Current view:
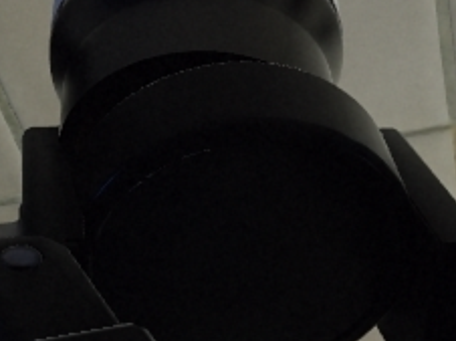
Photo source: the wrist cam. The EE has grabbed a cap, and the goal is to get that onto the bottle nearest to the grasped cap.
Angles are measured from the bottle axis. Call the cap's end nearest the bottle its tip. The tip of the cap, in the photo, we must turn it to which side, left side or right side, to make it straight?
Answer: right
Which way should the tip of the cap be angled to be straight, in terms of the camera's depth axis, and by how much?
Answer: Toward the camera, 8°
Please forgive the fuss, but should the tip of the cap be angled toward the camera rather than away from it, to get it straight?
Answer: Yes
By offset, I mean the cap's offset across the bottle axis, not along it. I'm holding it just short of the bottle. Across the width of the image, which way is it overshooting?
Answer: To the right.
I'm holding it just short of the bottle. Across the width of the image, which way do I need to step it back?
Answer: To the left.
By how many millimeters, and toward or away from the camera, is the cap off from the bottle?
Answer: 1.2 mm away from the camera.
